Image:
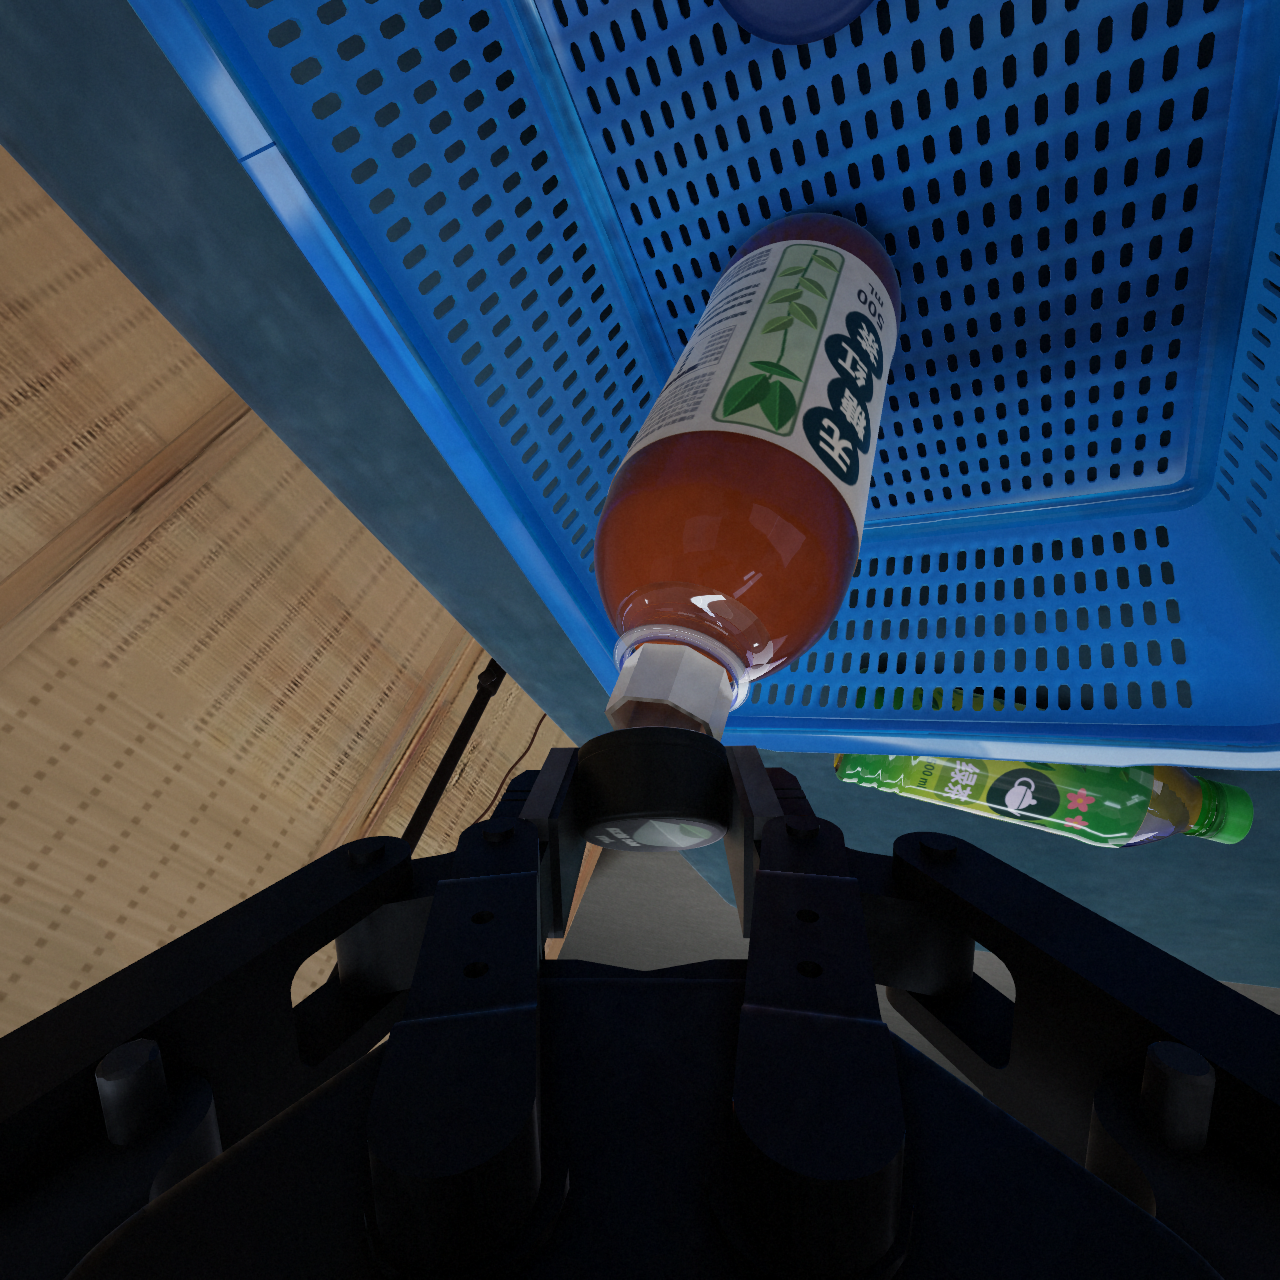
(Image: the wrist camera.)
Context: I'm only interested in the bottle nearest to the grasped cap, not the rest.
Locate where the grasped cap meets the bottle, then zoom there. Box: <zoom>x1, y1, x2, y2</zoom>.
<zoom>550, 640, 770, 860</zoom>
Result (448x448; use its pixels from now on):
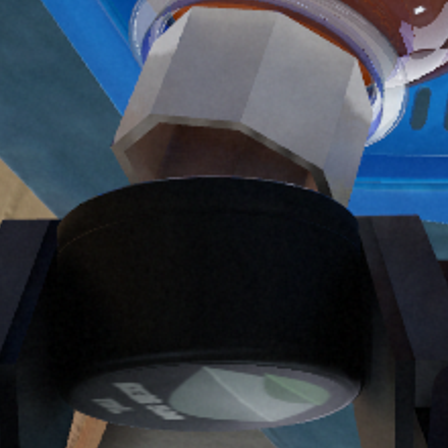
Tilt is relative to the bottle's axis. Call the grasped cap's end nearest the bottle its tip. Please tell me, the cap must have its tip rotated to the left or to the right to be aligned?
To the right.
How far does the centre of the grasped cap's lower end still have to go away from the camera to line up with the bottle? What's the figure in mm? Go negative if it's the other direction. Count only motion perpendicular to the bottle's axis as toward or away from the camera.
0.0
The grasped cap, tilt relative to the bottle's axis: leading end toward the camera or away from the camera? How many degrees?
6.0° toward
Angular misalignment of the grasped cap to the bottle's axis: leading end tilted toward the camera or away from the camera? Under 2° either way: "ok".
Toward
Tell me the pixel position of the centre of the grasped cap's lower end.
(207, 231)
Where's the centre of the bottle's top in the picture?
(225, 185)
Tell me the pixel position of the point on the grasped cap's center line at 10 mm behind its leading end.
(209, 327)
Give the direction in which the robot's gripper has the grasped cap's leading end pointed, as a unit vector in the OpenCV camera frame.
[-0.01, -0.87, 0.49]
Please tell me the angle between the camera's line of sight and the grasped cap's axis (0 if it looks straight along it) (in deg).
69.9
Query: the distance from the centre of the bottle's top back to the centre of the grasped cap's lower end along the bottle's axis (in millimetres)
5.7
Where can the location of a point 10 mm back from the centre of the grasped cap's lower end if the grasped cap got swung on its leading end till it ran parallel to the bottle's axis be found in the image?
(177, 318)
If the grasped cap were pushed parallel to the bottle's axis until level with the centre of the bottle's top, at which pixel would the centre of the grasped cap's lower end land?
(223, 184)
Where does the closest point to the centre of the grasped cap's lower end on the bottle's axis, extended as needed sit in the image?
(209, 232)
